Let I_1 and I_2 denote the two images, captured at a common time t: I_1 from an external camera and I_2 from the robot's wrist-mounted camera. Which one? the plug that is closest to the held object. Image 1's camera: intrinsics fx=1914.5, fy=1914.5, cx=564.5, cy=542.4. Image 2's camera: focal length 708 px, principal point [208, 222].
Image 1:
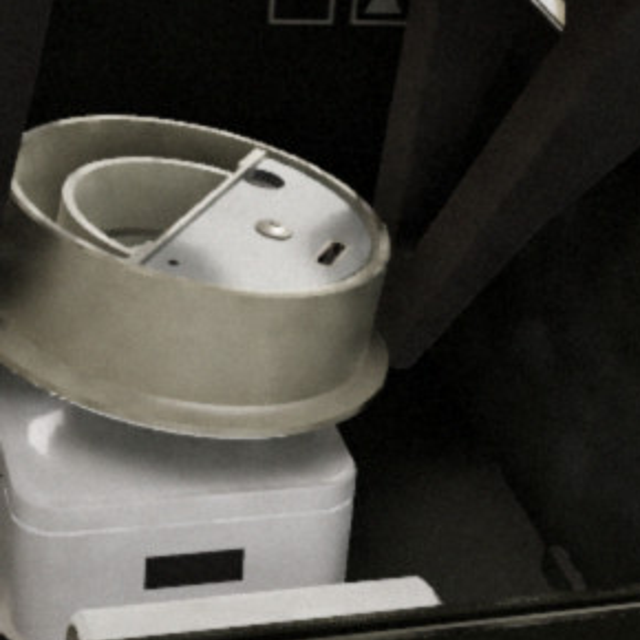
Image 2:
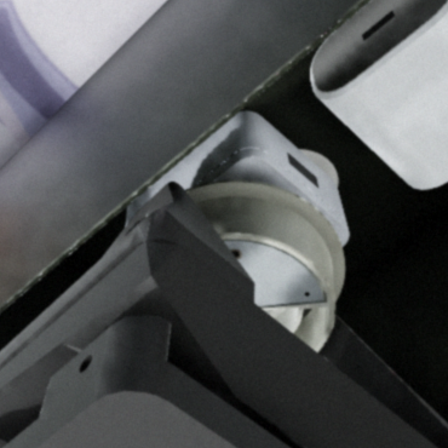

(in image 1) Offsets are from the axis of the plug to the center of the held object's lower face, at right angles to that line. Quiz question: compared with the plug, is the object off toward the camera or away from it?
Toward it
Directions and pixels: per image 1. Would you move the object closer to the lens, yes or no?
No
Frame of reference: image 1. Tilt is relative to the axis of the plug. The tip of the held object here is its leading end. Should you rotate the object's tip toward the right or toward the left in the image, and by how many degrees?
Toward the right, 8°
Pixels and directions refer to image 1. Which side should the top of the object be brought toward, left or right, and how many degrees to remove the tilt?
Left, 8°
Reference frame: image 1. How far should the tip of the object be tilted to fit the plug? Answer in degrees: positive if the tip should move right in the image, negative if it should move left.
+8°
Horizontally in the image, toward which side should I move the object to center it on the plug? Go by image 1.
The left.
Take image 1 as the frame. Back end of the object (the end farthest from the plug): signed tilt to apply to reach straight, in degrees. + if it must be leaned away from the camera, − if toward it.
-2°
